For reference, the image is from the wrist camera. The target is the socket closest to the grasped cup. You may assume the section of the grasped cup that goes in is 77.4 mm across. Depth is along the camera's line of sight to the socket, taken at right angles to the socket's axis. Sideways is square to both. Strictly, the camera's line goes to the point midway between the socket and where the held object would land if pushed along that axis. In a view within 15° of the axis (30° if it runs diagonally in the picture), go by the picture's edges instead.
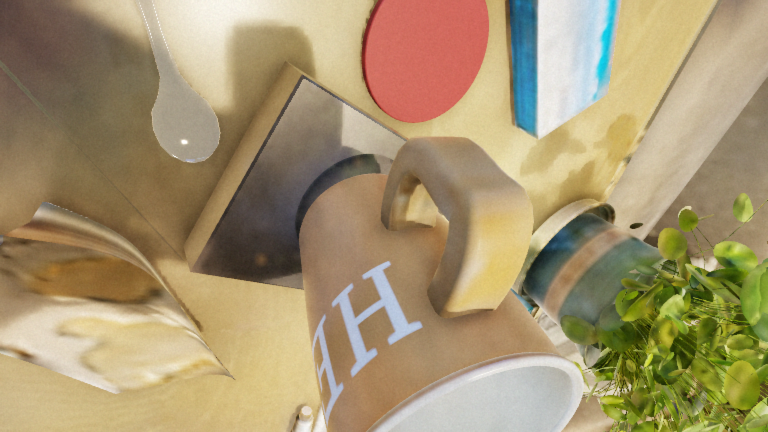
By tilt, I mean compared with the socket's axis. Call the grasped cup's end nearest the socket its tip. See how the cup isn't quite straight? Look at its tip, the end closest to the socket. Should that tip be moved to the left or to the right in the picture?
Left
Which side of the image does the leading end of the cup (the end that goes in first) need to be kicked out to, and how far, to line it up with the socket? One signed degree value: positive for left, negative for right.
9°
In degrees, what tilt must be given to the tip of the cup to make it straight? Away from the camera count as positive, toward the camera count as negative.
-8°
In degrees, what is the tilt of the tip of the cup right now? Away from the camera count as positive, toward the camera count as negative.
+8°
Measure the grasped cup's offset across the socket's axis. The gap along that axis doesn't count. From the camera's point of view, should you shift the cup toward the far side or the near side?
The far side
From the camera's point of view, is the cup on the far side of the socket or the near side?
The near side
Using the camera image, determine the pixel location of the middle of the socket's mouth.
(356, 211)
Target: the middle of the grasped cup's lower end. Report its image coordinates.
(363, 229)
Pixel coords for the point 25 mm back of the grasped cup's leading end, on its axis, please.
(376, 255)
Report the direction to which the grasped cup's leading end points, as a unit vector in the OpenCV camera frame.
[-0.32, -0.55, 0.77]
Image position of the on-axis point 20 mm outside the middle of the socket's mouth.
(371, 229)
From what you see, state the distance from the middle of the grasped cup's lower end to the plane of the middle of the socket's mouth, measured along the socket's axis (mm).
17.9
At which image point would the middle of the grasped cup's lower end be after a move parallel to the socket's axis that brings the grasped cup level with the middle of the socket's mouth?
(350, 212)
